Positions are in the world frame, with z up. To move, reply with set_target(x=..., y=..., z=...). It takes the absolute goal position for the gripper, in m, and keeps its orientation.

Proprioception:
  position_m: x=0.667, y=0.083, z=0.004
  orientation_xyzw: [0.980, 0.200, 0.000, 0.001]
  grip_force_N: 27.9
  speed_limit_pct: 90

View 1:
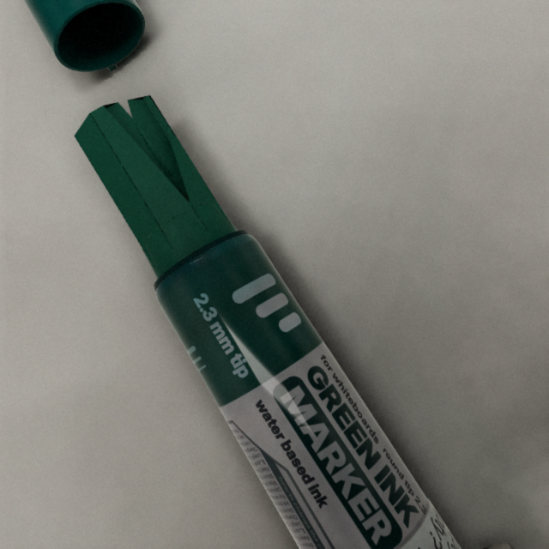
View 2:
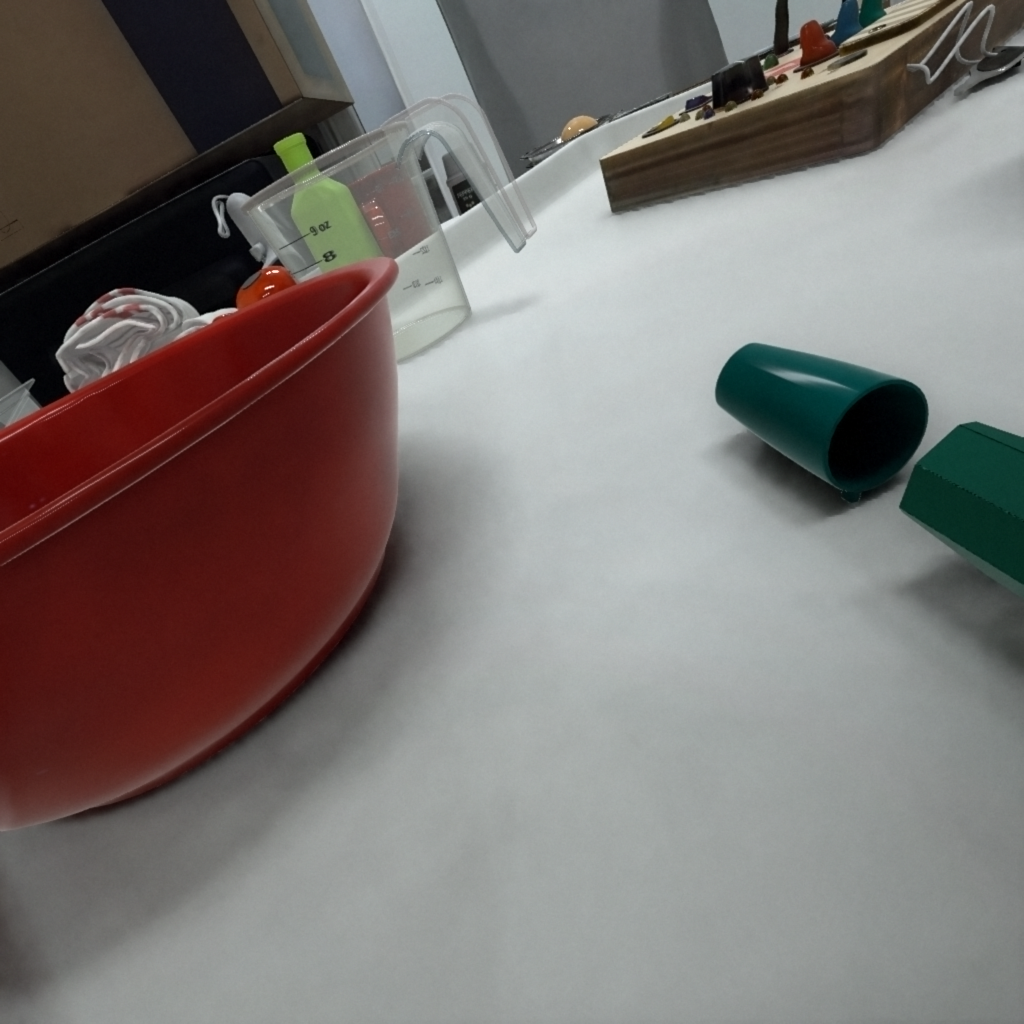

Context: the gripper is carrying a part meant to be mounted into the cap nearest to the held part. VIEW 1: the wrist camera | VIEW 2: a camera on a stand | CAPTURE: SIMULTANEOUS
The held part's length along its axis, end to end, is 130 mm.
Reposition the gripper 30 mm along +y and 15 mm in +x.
set_target(x=0.682, y=0.113, z=0.004)
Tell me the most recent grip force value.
27.9 N
